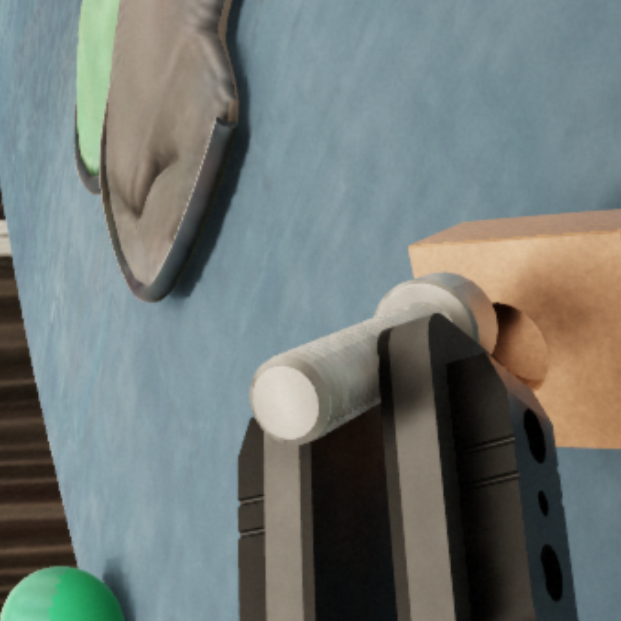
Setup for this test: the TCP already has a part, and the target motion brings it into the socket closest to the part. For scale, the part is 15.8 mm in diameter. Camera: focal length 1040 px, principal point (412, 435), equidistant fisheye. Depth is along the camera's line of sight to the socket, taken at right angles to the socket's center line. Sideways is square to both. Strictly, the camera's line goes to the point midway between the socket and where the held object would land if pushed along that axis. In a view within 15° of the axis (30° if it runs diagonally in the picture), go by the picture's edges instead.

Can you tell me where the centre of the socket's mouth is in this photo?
(500, 353)
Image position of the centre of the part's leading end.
(447, 325)
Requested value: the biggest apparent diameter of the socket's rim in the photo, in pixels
106 px
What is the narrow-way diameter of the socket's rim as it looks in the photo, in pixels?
88 px
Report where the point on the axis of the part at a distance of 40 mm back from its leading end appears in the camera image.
(325, 383)
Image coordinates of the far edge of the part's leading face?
(406, 351)
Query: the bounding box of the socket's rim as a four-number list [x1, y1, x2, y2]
[454, 302, 548, 402]
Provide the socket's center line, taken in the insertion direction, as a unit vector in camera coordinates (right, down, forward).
[0.52, -0.37, 0.77]
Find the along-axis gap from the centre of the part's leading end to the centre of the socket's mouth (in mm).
14 mm
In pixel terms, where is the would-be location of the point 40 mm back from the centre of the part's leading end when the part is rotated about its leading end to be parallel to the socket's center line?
(277, 425)
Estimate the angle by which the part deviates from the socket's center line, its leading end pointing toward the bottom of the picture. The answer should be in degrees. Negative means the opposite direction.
1
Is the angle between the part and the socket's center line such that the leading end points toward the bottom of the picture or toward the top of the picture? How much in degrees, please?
down, 1°
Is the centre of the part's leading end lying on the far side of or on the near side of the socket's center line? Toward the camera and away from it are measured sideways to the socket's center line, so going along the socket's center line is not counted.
near side
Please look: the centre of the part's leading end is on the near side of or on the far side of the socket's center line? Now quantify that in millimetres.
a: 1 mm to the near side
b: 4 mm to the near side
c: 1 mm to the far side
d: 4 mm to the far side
b
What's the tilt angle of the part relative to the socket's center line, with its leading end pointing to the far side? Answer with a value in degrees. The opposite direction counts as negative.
13
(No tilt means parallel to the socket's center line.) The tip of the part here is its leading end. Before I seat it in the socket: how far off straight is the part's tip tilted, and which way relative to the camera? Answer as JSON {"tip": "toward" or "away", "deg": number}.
{"tip": "away", "deg": 13}
